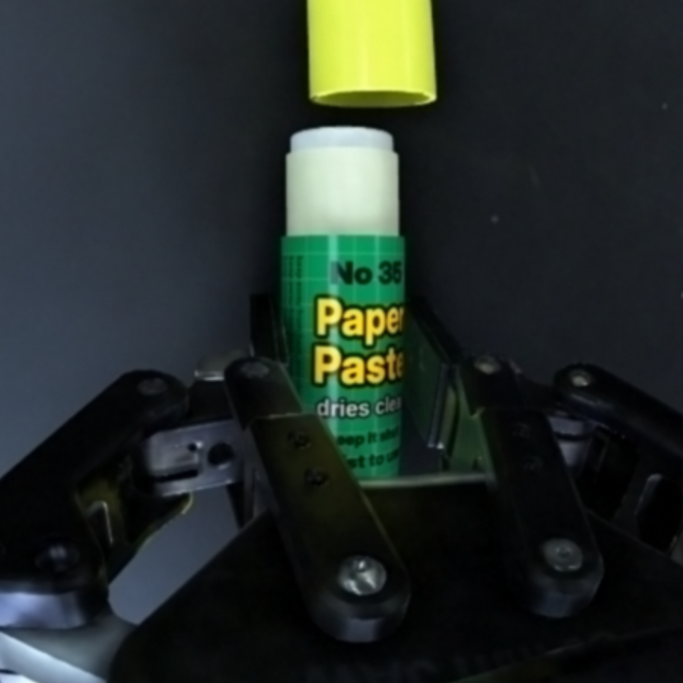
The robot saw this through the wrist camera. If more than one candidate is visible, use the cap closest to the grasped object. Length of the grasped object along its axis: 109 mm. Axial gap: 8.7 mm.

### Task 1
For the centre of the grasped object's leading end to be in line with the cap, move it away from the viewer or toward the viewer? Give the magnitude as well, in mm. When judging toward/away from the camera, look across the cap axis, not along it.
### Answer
Unclear from this view: probably between 3.0 mm toward and 8.0 mm away. I'd look again from closer, or from another side.
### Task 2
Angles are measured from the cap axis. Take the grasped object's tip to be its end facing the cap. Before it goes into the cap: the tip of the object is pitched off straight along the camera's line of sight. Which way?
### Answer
Away from the lens
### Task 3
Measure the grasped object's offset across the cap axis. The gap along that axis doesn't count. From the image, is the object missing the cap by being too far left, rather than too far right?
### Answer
Yes
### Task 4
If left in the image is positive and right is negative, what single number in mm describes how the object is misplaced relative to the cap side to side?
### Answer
+7.8 mm
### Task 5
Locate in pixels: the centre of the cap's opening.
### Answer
(373, 99)
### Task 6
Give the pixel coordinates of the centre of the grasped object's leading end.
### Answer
(341, 135)
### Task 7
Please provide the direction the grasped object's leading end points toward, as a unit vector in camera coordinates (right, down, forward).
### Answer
[0.00, -1.00, -0.05]
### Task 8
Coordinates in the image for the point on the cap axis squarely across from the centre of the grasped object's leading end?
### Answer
(374, 135)
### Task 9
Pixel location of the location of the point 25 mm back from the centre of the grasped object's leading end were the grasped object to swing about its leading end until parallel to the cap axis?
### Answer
(342, 238)
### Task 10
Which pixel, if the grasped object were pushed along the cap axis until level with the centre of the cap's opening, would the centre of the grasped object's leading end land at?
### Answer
(340, 100)
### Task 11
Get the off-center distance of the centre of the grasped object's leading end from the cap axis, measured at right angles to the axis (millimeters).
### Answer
8.1
